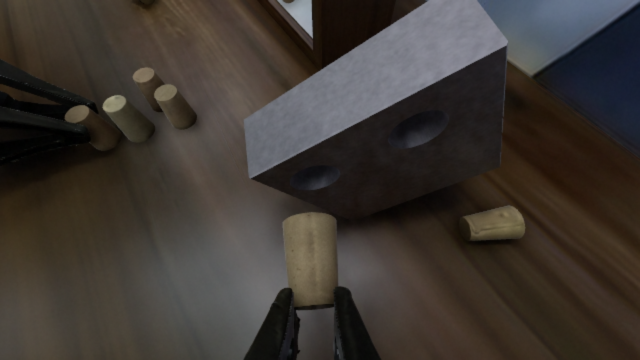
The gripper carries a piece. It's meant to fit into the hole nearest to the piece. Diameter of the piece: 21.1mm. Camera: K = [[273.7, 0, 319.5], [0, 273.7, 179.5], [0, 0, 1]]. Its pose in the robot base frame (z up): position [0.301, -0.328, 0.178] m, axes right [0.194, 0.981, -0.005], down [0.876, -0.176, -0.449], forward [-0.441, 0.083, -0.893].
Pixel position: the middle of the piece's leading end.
(309, 222)
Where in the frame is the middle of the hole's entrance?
(315, 178)
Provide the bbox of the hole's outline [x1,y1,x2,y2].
[289, 165, 340, 190]
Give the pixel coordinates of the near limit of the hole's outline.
(313, 166)
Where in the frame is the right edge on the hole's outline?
(340, 173)
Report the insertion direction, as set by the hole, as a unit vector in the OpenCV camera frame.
[-0.19, -0.88, 0.44]
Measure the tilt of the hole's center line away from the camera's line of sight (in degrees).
63°
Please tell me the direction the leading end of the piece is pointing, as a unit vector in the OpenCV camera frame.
[-0.08, -0.86, 0.50]
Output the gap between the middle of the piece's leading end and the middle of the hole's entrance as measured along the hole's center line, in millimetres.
19.4 mm
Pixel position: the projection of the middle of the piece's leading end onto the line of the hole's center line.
(324, 221)
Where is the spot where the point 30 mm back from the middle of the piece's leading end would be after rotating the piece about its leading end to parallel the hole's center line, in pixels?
(324, 305)
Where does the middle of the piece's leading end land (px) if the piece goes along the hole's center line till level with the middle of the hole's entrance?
(301, 179)
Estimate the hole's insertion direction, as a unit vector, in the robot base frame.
[-1.00, 0.00, 0.00]
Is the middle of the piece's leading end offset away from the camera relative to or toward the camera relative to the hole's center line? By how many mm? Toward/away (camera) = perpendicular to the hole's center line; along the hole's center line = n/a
Toward, 2.0 mm
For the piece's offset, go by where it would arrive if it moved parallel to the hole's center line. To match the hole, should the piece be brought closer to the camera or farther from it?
Farther
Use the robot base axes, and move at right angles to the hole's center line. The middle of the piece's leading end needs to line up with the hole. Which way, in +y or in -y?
+y
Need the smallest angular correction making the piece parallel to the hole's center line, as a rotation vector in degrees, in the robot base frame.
[0, 3, 7]
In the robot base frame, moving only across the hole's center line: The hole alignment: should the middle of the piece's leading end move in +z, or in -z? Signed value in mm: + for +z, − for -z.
-1.7
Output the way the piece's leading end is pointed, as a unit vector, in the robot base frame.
[-0.99, 0.12, -0.06]
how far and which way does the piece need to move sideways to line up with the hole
5.8 mm right
